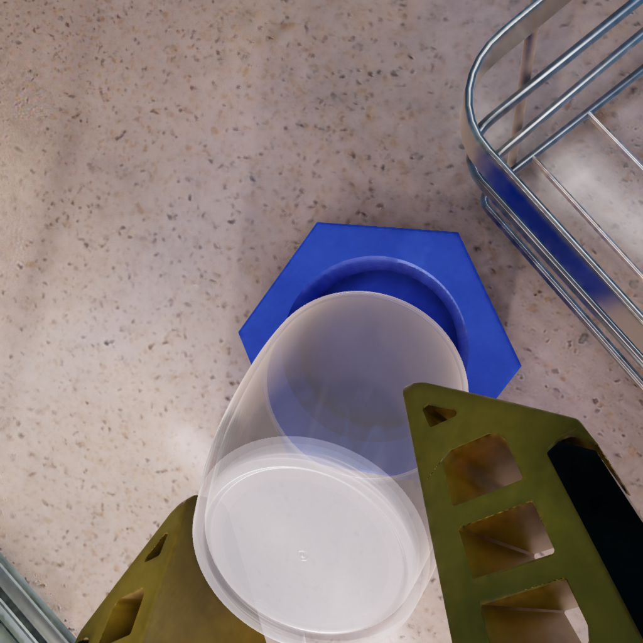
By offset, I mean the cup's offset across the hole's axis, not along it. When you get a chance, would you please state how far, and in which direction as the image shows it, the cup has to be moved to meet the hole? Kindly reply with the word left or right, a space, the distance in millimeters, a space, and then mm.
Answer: right 2 mm

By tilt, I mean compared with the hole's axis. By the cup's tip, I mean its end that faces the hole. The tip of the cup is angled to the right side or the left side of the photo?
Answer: It is angled to the right side.

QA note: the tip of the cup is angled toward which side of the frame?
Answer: Right

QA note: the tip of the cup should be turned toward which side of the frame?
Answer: Left

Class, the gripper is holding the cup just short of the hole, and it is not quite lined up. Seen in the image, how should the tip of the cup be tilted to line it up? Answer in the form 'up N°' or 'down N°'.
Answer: down 19°

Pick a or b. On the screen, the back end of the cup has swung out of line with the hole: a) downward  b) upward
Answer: a

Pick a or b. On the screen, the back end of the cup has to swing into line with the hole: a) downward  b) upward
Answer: b

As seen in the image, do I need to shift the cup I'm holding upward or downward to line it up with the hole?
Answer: upward
